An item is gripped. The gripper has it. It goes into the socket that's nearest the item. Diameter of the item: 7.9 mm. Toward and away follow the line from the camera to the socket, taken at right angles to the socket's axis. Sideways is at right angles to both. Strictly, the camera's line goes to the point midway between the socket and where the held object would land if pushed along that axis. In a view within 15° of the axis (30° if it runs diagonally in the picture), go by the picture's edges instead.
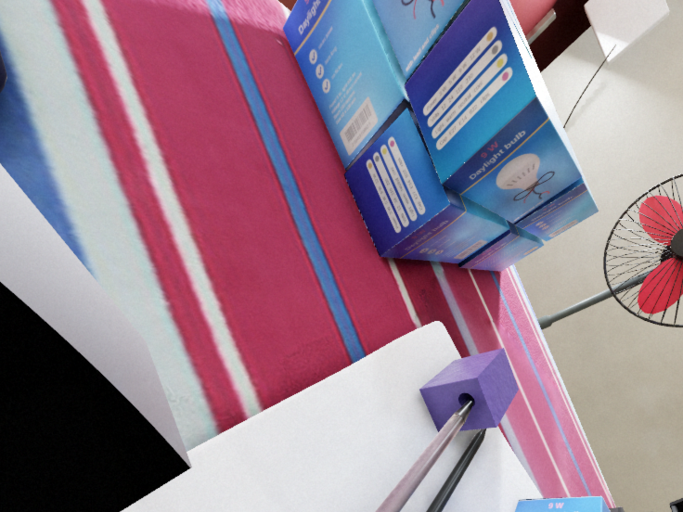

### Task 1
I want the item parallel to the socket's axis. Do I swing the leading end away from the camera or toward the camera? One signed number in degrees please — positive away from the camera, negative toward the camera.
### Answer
4
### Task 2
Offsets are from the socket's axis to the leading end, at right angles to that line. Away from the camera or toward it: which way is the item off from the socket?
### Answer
toward
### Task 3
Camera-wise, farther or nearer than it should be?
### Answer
Nearer
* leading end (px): (471, 402)
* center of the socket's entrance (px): (466, 401)
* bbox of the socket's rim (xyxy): [458, 392, 474, 408]
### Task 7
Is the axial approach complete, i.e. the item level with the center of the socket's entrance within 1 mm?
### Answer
yes
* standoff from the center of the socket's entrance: 0.8 mm
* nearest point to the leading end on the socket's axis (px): (466, 401)
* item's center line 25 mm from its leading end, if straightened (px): (451, 427)
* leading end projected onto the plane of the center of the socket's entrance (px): (471, 401)
